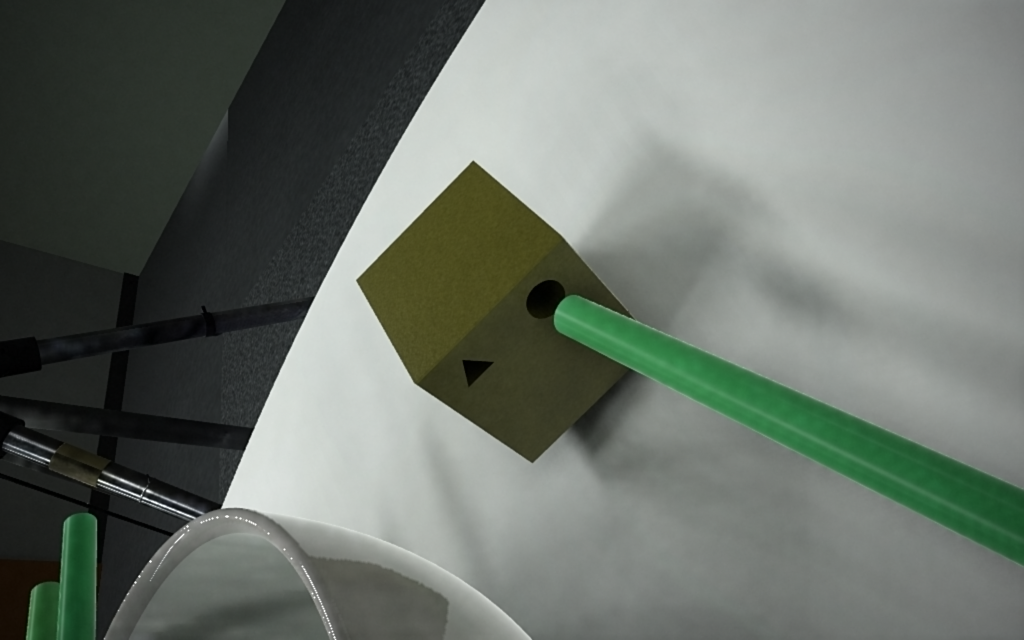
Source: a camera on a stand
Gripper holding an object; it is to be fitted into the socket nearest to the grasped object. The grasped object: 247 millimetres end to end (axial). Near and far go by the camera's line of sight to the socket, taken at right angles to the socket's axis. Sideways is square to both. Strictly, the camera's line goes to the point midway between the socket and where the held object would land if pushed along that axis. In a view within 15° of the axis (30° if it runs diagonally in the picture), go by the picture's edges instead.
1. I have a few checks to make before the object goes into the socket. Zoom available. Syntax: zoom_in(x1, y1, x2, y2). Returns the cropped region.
zoom_in(470, 230, 660, 420)
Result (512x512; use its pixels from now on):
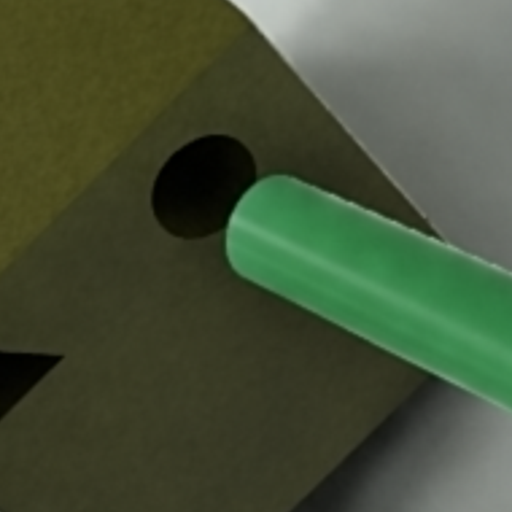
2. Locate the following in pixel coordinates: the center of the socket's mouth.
(204, 187)
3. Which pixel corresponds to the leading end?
(268, 227)
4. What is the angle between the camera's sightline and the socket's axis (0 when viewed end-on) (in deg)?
42
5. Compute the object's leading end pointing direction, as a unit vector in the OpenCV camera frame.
[-0.60, -0.32, 0.73]
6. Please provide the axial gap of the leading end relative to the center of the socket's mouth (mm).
9
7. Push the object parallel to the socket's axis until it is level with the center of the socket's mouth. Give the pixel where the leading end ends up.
(209, 167)
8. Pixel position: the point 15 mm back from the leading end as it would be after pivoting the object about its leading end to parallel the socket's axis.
(379, 339)
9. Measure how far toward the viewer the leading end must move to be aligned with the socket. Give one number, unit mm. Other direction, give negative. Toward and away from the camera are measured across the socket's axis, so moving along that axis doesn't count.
-1
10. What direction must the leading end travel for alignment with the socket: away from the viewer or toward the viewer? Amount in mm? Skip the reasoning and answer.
1 mm away
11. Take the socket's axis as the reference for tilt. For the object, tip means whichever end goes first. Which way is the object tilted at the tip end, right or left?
Left
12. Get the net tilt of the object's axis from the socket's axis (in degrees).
14
